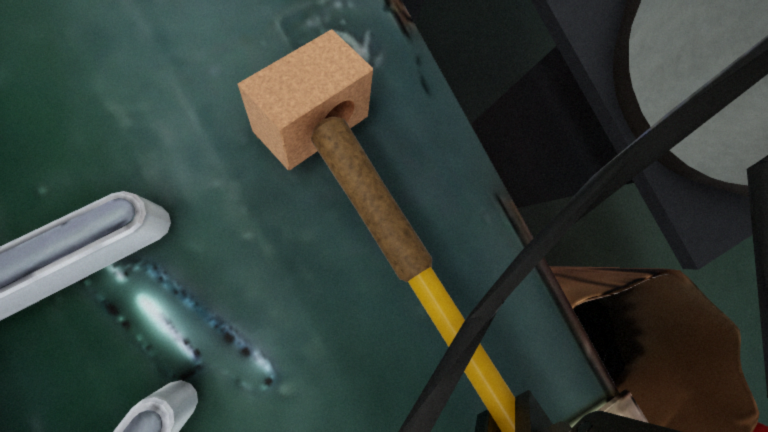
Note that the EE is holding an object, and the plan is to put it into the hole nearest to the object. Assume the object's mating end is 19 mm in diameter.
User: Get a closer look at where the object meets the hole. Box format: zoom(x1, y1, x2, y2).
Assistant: zoom(230, 10, 450, 230)
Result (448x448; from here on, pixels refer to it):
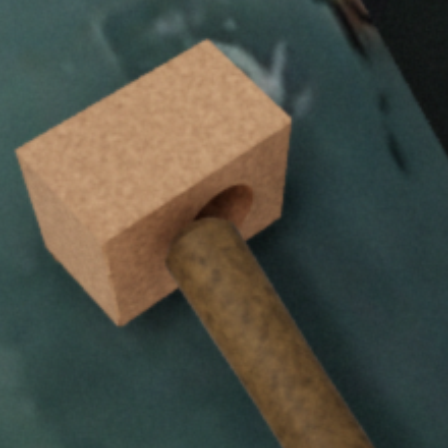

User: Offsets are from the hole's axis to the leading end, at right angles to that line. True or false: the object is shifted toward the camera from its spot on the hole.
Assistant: True

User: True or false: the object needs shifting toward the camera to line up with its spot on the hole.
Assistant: False

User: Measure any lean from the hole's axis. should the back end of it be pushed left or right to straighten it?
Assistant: right

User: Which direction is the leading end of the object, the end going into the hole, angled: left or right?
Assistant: right

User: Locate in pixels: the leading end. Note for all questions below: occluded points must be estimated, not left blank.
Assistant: [194, 237]

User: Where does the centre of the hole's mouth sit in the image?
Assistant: [220, 219]

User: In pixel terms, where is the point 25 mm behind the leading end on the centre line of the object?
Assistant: [249, 322]

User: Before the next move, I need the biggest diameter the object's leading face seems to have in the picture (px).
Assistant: 70

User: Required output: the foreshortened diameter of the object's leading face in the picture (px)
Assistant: 31

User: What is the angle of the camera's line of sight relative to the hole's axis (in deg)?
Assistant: 64

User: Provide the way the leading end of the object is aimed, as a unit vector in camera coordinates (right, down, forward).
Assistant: [-0.53, -0.82, 0.20]

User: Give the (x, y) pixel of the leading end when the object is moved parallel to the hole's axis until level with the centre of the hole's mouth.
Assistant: [184, 227]

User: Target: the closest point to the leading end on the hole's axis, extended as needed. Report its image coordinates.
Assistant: [229, 228]
